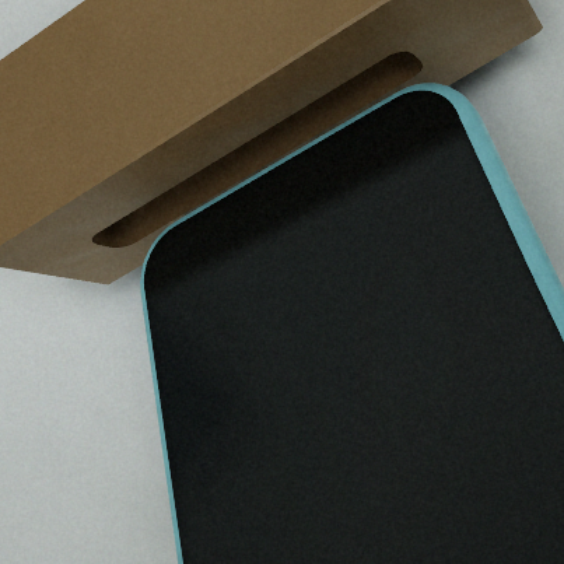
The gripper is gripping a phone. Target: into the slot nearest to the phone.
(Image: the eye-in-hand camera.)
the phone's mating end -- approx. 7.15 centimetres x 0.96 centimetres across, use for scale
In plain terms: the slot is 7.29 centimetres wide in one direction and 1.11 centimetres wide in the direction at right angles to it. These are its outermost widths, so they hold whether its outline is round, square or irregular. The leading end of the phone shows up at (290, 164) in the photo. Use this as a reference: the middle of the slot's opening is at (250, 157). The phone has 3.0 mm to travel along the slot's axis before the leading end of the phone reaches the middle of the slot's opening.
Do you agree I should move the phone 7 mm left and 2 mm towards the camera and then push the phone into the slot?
No. Swing the phone's rear end 4° right and 11° away from the camera, pivoting on its leading end. Then make that move, and guide it straight in.
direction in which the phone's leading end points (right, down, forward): [-0.29, -0.76, 0.58]
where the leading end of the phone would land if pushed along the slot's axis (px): (285, 150)
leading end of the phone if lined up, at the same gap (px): (255, 170)
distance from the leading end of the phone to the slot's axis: 7 mm
